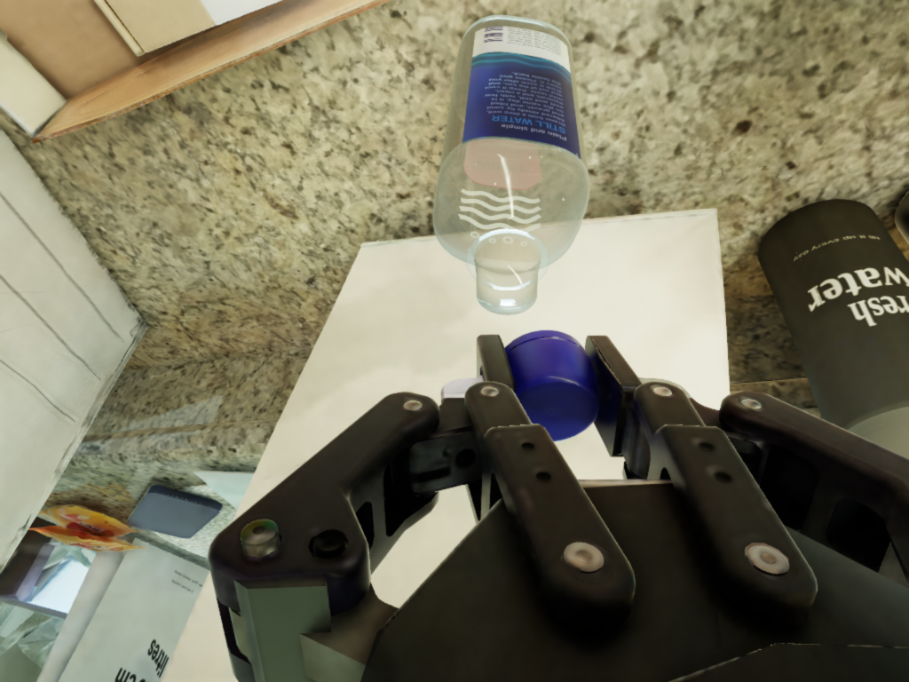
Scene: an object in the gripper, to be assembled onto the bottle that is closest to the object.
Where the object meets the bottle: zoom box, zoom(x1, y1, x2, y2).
zoom(340, 170, 680, 510)
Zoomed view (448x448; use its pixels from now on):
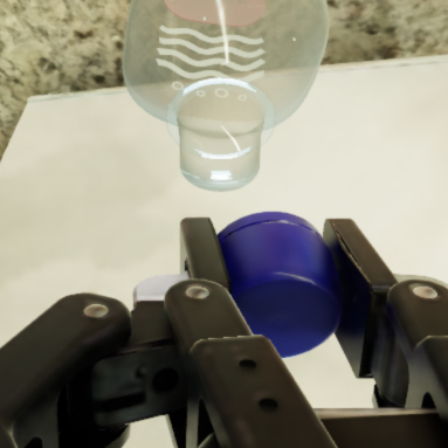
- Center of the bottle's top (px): (219, 166)
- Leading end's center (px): (264, 254)
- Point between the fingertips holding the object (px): (263, 251)
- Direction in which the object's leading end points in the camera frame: [-0.02, -0.64, 0.77]
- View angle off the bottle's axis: 47 deg
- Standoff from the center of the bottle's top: 37.8 mm
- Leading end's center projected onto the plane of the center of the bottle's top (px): (261, 143)

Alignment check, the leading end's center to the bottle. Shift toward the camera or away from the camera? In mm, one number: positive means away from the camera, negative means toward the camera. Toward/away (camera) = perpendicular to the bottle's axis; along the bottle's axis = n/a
8.9

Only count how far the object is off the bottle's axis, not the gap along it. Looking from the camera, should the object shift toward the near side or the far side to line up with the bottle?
Far side

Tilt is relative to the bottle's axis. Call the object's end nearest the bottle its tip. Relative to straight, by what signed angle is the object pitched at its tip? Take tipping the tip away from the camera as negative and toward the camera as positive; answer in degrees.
-12°

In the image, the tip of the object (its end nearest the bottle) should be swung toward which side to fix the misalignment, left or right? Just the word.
right

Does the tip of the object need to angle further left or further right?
Further right
